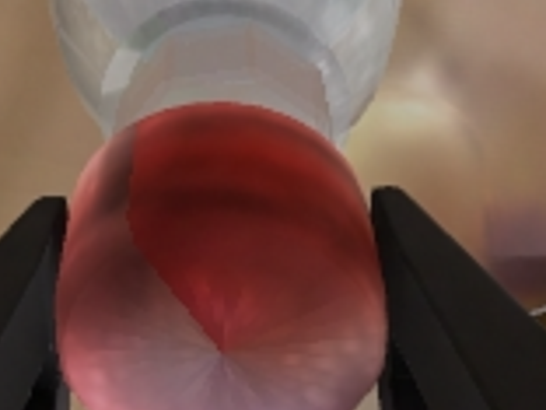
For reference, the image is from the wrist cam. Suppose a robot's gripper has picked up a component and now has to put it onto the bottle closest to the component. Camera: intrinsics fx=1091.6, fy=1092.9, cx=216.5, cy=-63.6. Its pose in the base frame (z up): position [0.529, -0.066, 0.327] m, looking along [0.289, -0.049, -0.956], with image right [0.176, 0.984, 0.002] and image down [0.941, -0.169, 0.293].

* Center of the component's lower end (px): (219, 230)
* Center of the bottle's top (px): (225, 173)
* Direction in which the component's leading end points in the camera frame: [-0.02, -0.42, 0.91]
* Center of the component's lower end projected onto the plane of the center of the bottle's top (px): (219, 186)
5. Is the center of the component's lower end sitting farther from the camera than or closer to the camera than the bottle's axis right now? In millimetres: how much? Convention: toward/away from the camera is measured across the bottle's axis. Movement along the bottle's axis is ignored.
2 mm farther
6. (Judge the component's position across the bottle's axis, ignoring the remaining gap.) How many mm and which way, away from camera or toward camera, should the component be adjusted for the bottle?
2 mm toward the camera.
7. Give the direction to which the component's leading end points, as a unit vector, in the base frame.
[-0.13, 0.01, -0.99]
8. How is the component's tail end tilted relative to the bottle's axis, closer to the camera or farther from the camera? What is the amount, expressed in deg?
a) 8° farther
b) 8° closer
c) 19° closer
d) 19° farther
a
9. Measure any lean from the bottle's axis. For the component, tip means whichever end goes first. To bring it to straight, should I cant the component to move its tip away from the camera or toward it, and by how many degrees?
Tip away from the camera, 8°
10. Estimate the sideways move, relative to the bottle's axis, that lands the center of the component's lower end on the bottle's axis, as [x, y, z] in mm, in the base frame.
[-1.5, 1.0, 0.0]
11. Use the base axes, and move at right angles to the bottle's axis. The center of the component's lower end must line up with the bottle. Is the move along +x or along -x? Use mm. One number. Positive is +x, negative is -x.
-1
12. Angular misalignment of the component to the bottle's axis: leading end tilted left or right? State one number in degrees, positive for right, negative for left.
-1
